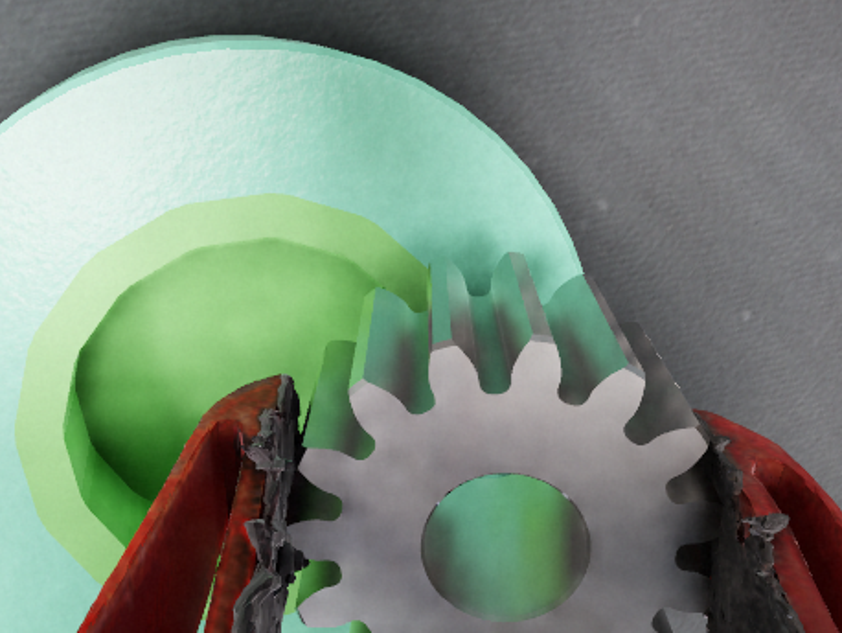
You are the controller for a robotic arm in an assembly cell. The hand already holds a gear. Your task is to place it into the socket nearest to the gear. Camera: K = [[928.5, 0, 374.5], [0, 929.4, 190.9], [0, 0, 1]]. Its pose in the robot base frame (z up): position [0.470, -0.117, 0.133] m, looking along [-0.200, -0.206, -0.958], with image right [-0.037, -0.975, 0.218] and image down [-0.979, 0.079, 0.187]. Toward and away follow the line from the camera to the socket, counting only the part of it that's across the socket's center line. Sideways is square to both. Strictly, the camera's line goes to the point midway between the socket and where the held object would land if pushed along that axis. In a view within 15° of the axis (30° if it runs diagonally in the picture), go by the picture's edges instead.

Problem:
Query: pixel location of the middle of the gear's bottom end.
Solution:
(487, 420)
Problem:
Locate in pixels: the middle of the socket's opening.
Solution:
(255, 416)
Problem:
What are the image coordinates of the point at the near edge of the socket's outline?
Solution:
(170, 258)
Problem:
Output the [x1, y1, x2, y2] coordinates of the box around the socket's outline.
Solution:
[64, 240, 430, 581]
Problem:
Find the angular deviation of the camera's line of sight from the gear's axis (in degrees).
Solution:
28°
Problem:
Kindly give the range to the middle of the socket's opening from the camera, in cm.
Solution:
12.1 cm
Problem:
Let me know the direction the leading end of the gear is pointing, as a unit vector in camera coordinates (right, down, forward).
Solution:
[0.05, -0.24, 0.97]
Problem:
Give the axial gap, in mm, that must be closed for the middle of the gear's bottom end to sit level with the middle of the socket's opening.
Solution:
12 mm
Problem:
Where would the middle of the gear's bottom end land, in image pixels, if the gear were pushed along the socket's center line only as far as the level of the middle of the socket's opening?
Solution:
(457, 382)
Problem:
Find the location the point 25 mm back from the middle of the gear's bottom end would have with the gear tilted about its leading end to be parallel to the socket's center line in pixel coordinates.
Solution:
(576, 533)
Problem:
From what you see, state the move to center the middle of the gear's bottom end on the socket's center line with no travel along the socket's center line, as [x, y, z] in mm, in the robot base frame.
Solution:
[-1.1, 26.5, 0.0]
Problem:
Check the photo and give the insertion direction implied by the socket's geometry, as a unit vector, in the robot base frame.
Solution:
[0.00, 0.00, -1.00]
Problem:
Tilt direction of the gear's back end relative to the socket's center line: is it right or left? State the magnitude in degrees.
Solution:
left, 15°
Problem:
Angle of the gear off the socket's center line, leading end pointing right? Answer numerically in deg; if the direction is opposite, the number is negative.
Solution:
15
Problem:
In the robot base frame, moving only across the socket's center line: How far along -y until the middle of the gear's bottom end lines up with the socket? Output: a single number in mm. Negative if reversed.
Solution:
-27
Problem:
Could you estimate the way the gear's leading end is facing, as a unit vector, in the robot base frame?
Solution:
[0.03, -0.27, -0.96]
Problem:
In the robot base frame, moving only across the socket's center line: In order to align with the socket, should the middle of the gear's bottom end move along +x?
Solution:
no
